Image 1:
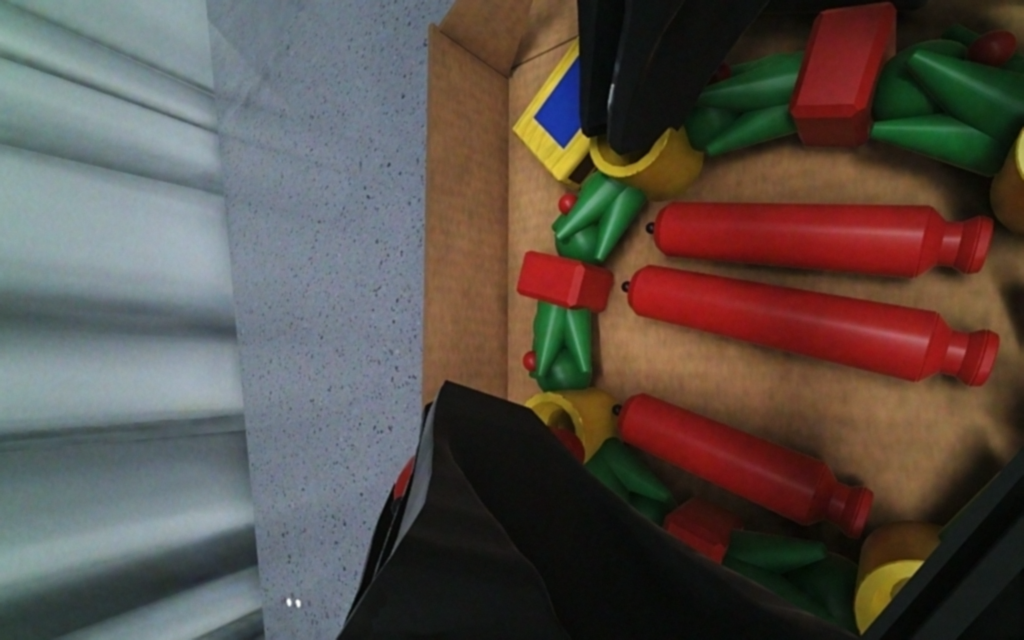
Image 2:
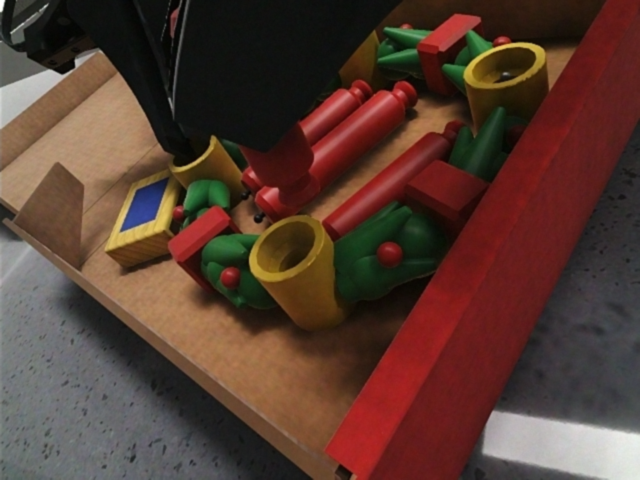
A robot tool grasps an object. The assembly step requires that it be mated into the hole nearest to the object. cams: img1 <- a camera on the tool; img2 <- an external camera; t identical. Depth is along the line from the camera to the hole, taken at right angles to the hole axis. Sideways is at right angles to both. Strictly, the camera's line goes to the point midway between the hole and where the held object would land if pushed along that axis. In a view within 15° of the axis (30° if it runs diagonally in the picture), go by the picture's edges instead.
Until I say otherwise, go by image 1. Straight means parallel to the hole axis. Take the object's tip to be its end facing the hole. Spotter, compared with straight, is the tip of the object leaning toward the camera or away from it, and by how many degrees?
Away from the camera, 4°
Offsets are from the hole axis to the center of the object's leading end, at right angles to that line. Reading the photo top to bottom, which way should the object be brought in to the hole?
Toward the top
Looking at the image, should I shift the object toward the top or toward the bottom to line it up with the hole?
Shift it toward the top of the image.
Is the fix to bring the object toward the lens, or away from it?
Away from the lens, 11 mm.
